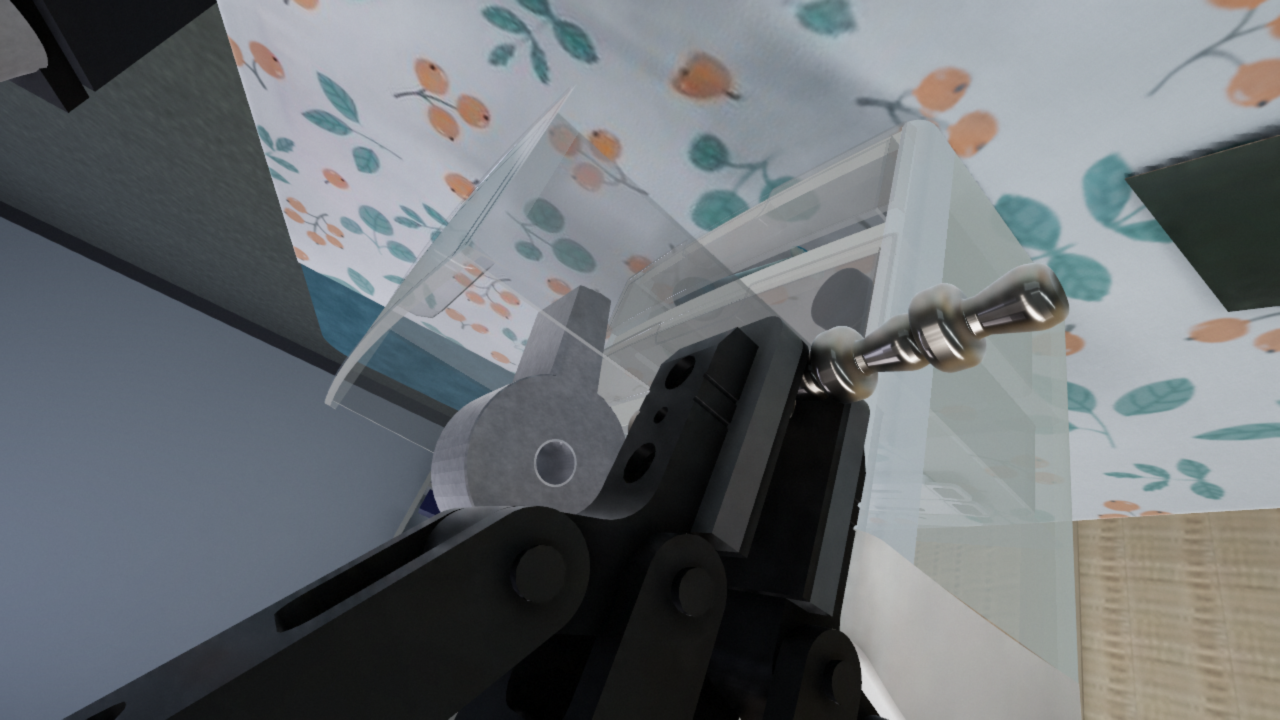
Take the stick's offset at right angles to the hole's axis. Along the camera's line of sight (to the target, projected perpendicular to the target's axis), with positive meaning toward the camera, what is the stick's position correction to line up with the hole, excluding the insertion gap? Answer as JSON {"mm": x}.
{"mm": -2}
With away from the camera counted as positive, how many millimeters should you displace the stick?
2 mm
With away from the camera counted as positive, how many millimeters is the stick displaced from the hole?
-2 mm
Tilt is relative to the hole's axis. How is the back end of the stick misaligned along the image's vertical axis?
Tilted up
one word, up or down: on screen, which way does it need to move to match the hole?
down
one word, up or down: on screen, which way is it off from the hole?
up
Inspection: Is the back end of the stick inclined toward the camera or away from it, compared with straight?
The back end is inclined 4° away from the camera.
